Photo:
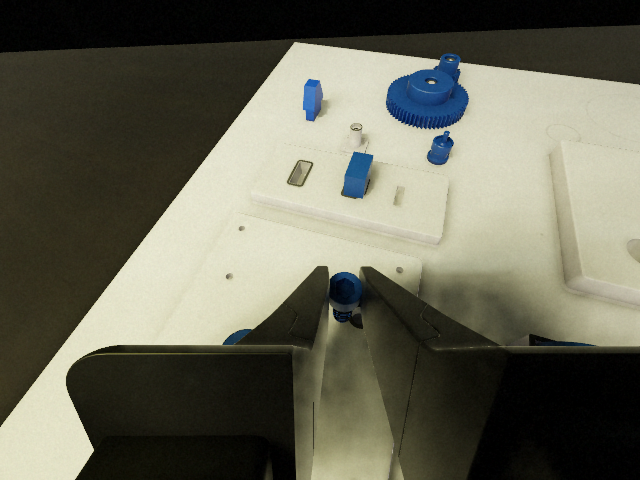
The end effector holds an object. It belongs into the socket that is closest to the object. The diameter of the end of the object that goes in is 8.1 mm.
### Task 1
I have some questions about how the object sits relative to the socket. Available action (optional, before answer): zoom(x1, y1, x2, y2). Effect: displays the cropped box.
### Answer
zoom(280, 270, 380, 370)
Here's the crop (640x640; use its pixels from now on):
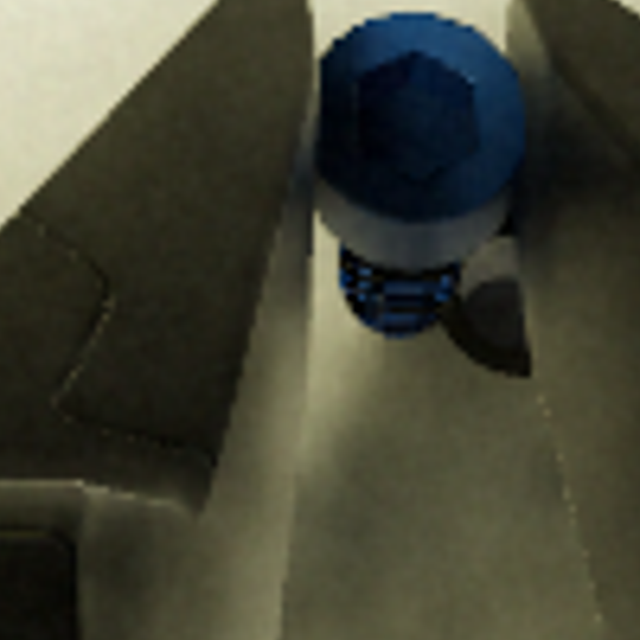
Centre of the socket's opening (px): (519, 290)
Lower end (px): (397, 278)
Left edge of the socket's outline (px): (459, 278)
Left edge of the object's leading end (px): (337, 265)
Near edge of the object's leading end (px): (385, 337)
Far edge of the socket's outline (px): (528, 233)
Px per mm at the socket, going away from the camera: 13.2
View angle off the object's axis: 18°
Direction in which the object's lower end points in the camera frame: [0.03, 0.53, 0.85]
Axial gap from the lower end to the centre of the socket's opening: 11.8 mm
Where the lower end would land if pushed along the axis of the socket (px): (392, 332)
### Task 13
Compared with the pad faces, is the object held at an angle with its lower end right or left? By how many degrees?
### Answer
Right, 3°
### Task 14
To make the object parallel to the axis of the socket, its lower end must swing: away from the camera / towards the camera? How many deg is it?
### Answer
Towards, 1°
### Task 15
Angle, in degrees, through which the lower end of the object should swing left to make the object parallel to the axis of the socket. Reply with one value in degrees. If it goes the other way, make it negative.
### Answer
0
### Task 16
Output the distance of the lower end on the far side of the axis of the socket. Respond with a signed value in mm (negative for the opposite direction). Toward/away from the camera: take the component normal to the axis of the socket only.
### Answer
-5.1
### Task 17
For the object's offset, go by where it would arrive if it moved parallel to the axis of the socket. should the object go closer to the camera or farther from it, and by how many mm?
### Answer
farther from the camera, 5.1 mm
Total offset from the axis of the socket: 9.9 mm
